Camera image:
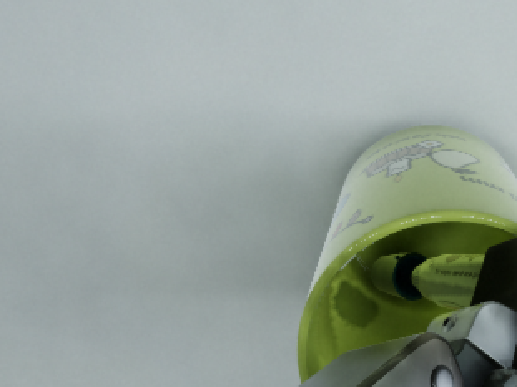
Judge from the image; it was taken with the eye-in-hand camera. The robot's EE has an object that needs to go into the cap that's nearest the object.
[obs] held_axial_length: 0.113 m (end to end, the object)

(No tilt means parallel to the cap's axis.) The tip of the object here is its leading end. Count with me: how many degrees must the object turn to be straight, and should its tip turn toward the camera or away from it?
4.8 degrees, away from the camera.
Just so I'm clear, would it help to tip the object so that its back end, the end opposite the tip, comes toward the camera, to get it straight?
Yes
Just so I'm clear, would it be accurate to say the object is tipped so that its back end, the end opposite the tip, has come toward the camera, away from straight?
No
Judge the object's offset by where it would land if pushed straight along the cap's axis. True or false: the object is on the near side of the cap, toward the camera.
True
